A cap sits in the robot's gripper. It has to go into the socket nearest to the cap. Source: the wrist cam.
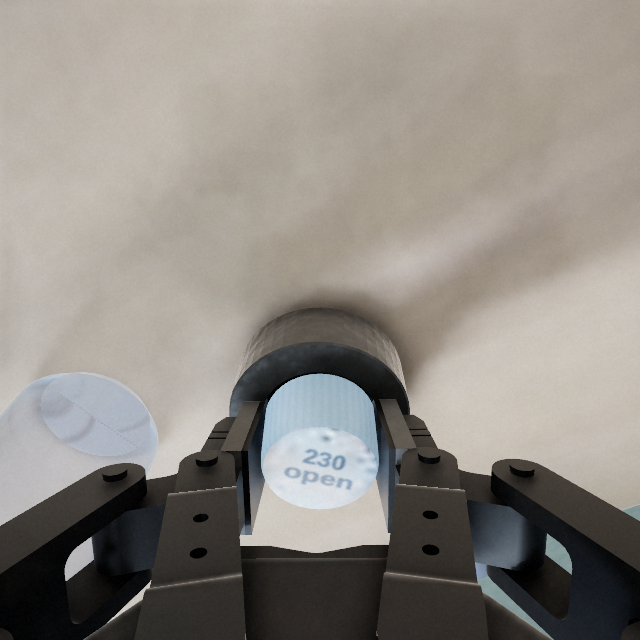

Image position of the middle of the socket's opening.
(319, 419)
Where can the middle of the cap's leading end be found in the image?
(320, 416)
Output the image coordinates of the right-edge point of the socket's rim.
(377, 420)
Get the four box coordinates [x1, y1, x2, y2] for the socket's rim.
[261, 372, 377, 461]
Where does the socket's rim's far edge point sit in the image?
(318, 461)
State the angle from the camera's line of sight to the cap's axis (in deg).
41
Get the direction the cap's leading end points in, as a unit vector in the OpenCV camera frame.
[0.00, -0.50, 0.87]
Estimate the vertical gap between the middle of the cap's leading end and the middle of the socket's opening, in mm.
1.3
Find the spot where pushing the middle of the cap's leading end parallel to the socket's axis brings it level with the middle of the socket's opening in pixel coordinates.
(320, 413)
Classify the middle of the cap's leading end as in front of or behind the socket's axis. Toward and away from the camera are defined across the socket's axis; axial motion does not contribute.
In front
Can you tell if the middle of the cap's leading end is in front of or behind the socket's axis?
In front
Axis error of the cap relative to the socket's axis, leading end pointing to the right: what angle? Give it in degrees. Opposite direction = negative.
-1
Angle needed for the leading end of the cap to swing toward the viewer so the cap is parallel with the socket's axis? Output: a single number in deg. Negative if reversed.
0
